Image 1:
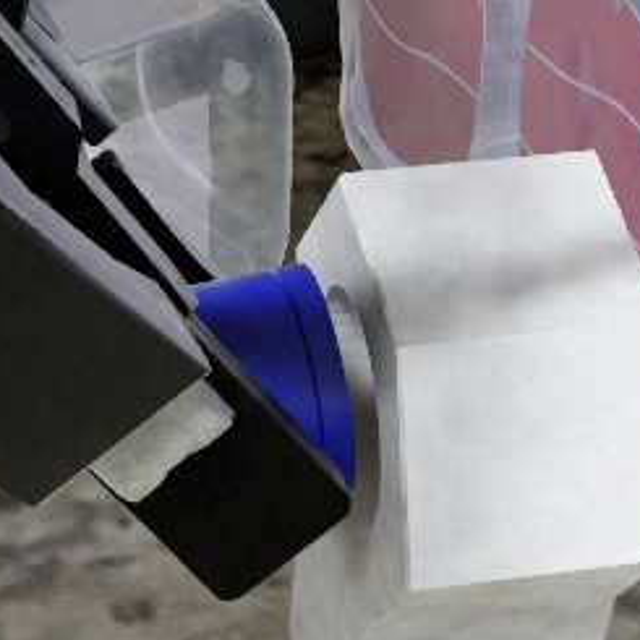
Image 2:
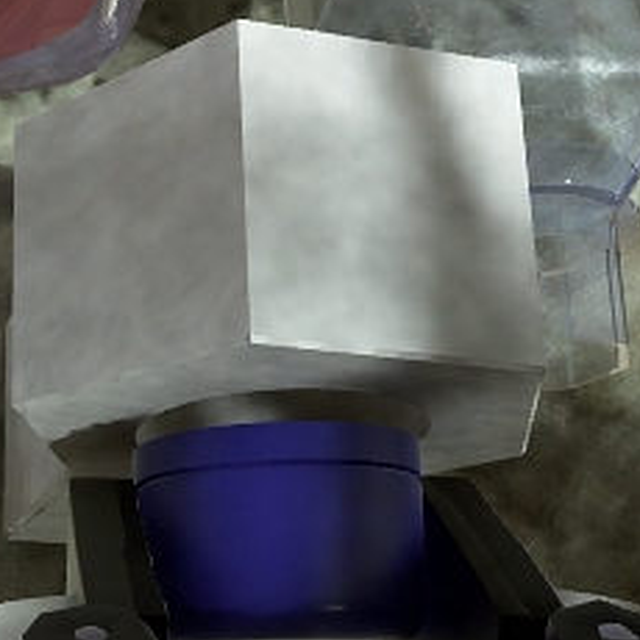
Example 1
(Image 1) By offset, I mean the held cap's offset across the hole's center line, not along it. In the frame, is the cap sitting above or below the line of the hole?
Above
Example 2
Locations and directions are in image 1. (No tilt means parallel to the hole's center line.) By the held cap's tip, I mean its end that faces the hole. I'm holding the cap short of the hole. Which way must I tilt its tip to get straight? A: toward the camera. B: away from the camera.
B
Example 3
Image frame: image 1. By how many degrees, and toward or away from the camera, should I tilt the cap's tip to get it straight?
2 degrees, away from the camera.
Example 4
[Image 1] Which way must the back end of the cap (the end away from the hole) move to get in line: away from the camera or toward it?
Toward it
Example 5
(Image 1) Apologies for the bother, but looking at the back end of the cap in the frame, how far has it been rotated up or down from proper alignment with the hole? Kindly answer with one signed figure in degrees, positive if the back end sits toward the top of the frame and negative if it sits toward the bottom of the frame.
-5°
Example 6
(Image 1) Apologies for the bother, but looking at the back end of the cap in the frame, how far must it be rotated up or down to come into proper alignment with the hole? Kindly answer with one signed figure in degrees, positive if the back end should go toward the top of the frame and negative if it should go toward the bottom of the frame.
+5°
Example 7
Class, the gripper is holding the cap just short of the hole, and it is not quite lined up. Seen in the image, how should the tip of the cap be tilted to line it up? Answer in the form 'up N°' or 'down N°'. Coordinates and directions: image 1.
down 5°
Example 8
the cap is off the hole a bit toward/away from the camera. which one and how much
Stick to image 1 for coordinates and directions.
toward, 0.8 mm
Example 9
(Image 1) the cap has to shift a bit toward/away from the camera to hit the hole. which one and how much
away, 0.8 mm
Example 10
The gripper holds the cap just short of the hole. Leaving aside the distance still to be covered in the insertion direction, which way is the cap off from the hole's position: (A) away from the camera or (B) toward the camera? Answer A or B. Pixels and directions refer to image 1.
B
